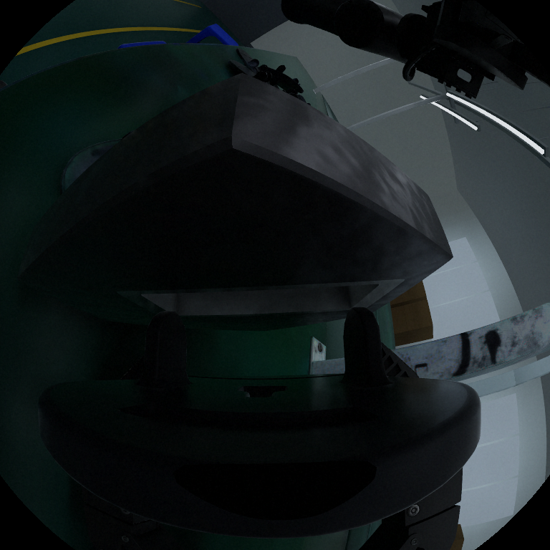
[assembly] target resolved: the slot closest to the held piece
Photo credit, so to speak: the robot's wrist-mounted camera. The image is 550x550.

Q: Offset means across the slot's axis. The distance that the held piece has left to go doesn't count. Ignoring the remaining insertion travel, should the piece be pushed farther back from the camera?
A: Yes.
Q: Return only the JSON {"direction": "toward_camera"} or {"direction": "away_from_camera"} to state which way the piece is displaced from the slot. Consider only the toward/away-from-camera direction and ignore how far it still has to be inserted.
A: {"direction": "toward_camera"}
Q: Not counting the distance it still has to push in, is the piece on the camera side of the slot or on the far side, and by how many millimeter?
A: On the camera side, 3 mm.
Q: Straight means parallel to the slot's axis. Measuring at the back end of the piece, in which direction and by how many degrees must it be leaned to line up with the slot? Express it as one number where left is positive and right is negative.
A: -2°
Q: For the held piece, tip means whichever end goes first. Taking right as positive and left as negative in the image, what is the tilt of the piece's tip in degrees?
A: 2°
